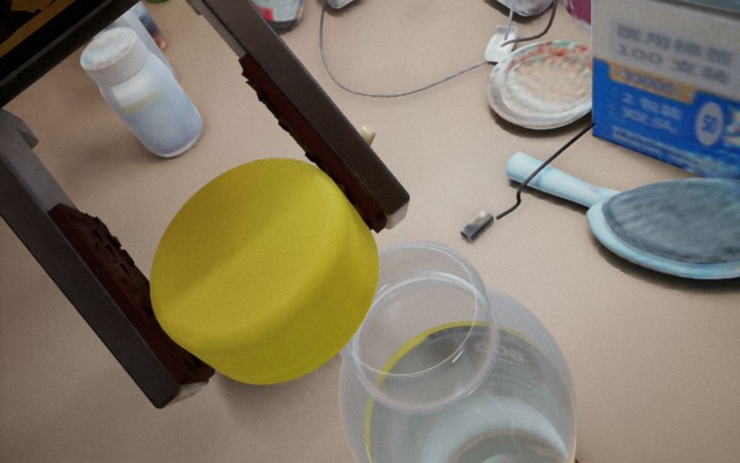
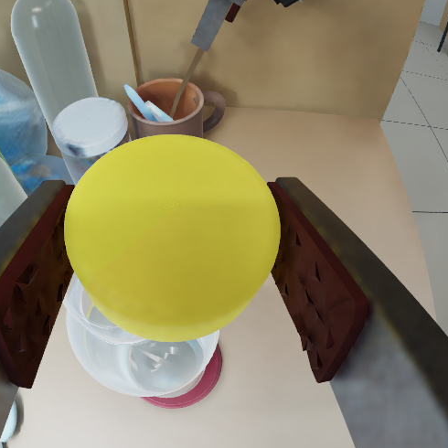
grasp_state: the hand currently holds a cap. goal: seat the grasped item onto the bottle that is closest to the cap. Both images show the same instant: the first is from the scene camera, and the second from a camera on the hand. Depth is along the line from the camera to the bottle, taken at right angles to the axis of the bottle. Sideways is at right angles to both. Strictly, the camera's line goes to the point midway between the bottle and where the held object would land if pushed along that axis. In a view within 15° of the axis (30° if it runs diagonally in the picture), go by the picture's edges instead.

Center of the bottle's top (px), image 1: [406, 307]
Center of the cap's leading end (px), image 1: [284, 285]
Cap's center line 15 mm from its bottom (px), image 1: [244, 247]
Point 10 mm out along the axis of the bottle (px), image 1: [395, 287]
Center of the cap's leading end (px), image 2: [171, 250]
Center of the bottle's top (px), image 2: [115, 274]
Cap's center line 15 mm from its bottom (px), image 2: [172, 215]
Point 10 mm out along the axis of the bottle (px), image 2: [108, 261]
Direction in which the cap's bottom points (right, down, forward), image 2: [0.01, 0.62, 0.79]
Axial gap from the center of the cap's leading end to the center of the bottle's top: 26.9 mm
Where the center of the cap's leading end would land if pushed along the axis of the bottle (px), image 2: [176, 290]
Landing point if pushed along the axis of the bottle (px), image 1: [330, 341]

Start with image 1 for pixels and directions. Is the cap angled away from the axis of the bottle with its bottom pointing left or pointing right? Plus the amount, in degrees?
Right, 5 deg

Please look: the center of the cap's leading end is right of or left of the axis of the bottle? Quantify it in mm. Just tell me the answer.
Left, 18.7 mm

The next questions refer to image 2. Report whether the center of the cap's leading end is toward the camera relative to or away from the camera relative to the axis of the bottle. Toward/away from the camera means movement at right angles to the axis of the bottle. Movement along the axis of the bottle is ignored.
Toward

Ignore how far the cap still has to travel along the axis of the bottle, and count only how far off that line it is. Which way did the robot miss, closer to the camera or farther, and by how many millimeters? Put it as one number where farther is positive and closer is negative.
-11.5 mm
